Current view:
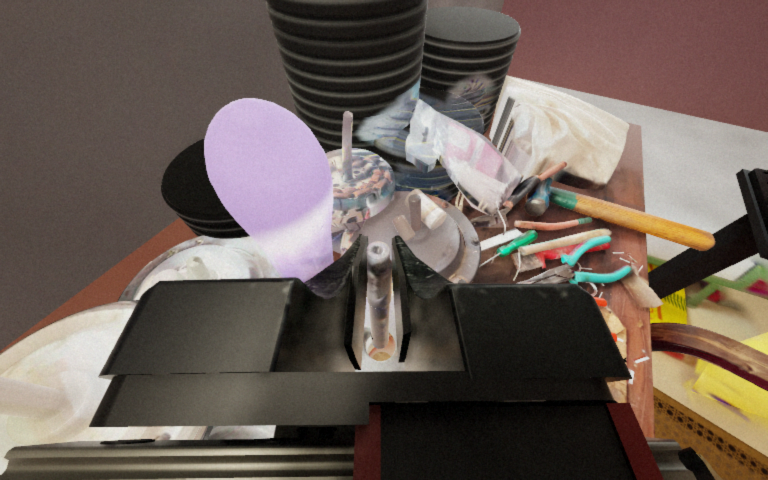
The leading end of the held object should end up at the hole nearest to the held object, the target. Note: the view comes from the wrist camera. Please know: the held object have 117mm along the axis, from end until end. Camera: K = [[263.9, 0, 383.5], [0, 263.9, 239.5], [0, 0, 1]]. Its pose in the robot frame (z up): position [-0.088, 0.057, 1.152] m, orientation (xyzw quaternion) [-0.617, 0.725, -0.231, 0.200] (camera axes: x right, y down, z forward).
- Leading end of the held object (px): [380, 340]
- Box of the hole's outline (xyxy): [365, 329, 395, 361]
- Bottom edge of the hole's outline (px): [380, 361]
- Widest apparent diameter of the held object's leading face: 17 px
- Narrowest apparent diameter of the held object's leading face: 16 px
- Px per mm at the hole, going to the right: 1.1
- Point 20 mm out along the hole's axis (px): [380, 338]
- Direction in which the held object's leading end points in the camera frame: [0.00, 0.68, 0.74]
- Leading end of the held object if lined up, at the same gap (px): [380, 338]
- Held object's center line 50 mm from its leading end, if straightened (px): [378, 320]
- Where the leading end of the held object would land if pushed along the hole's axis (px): [380, 347]
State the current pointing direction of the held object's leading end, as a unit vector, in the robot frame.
[-0.12, 0.03, -0.99]
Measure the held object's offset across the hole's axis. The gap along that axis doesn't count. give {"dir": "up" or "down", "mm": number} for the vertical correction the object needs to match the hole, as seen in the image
{"dir": "up", "mm": 2.0}
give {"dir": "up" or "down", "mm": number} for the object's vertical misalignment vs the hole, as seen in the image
{"dir": "down", "mm": 2.0}
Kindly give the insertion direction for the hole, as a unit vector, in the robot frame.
[0.00, 0.00, -1.00]
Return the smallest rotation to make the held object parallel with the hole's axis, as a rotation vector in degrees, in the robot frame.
[-2, -7, 0]
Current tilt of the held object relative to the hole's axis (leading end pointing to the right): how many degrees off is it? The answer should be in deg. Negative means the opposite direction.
0
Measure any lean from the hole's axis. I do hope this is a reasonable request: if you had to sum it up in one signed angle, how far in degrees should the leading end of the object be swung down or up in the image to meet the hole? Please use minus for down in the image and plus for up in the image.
+7°
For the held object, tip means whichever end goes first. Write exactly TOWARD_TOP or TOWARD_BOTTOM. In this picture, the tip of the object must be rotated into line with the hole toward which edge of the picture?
TOWARD_TOP
